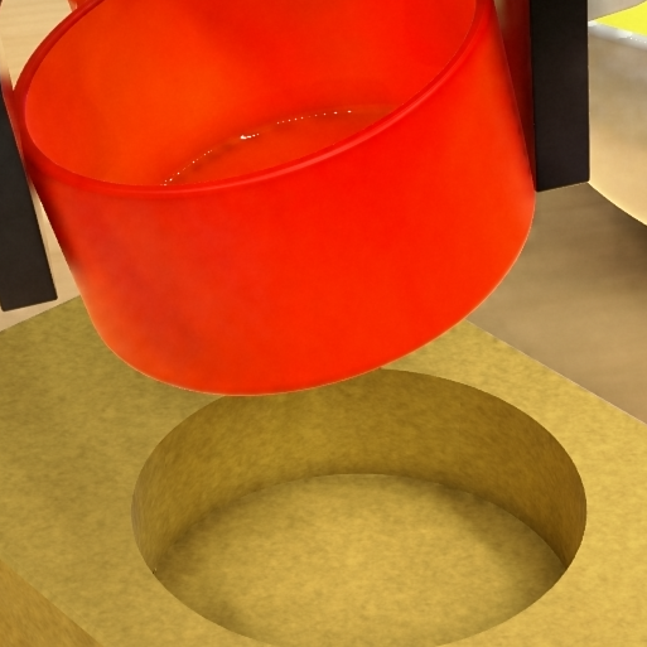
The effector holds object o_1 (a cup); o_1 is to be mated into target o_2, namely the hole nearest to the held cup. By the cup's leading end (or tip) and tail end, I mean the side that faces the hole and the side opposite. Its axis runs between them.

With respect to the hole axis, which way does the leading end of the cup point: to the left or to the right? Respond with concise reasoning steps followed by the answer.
Leading end at (313, 250)
30 mm back along its center line: (252, 65)
If it were straight, that would be at (309, 49)
The difference has a component of 57.5 px to the left
At about 7.93 px/mm, that's 57.5 / 7.93 = 7.3 mm
Its tail end leans asin(7.3 / 30) = 14° that way, so its leading end points to the right
=> Right

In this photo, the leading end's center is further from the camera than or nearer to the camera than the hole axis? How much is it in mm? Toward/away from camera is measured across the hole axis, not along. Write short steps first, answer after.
Leading end at (313, 250), hole at (358, 498)
Gap along the axis ≈ 36.4 mm
Pushed straight in, it lands at (318, 467)
Its miss has a component of 31.4 px further from the camera
Scale that way ≈ 4.39 px/mm
Offset = 31.4 / 4.39 = 7.2 mm
=> 7.2 mm further

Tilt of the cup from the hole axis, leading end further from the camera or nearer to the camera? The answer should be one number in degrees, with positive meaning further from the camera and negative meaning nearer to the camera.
5

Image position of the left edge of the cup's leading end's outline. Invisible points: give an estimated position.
(99, 296)

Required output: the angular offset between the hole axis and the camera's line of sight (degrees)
52

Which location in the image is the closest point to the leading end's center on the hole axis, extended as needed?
(356, 279)
